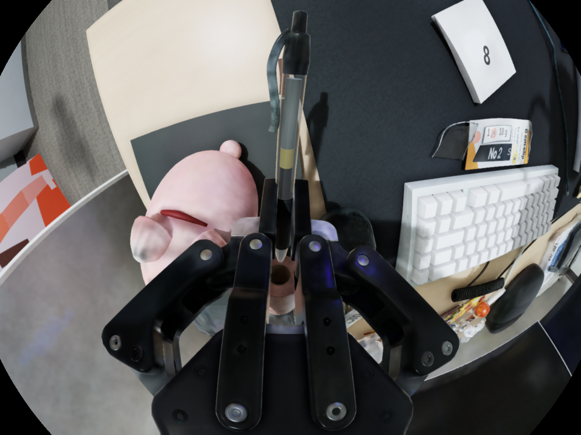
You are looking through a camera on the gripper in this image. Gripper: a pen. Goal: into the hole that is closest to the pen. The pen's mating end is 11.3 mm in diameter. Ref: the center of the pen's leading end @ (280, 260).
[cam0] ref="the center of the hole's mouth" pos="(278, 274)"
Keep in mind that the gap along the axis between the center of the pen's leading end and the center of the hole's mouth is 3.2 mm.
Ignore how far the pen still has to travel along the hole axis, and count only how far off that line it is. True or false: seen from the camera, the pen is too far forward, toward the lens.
False
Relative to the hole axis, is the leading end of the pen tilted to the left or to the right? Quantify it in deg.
Left, 1.1°
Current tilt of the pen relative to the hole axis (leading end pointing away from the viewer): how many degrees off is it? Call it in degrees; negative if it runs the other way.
-7.4
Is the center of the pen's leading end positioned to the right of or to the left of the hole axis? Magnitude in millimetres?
Right, 1 mm
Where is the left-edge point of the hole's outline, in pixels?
(267, 274)
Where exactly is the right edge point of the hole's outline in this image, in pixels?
(290, 274)
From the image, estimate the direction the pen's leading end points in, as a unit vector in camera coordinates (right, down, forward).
[-0.08, 0.75, 0.65]
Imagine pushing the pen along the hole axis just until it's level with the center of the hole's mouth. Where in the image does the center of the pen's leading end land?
(280, 262)
